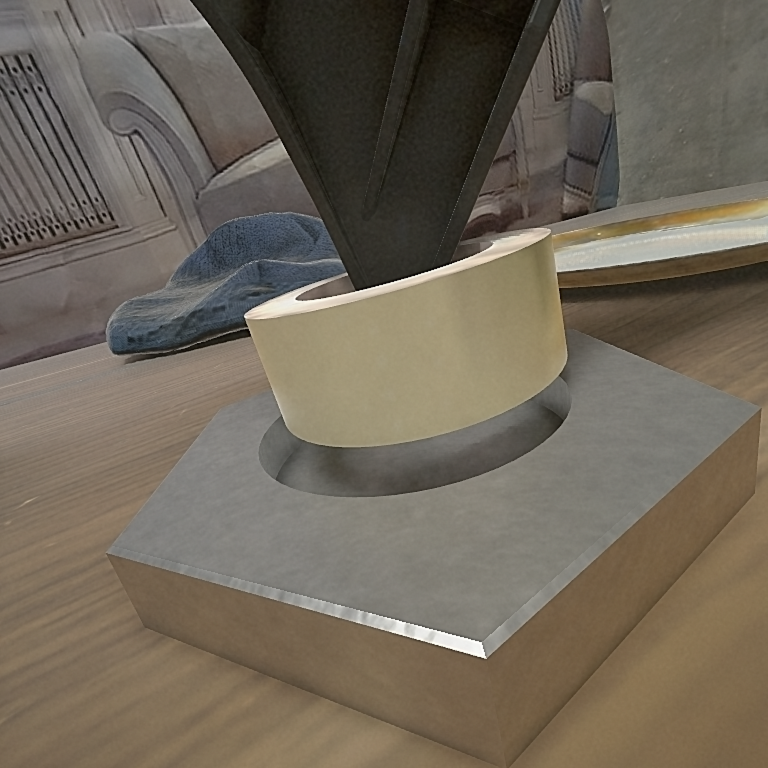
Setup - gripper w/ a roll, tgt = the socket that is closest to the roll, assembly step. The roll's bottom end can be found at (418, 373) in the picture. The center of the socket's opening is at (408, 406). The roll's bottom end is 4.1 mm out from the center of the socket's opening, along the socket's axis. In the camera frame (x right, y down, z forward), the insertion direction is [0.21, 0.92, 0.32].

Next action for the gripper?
Swing the roll's top 3 degrees right, pivoting on its lower end. Move the roll 4.0 mm left and 9.8 mm closer to the camera. Then guide it straight in.
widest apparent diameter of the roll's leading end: 290 px
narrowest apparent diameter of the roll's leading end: 99 px
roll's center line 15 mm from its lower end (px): (403, 316)
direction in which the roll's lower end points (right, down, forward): [0.26, 0.91, 0.33]
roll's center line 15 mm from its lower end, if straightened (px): (407, 315)
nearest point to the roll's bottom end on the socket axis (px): (404, 390)
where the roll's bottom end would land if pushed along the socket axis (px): (421, 388)
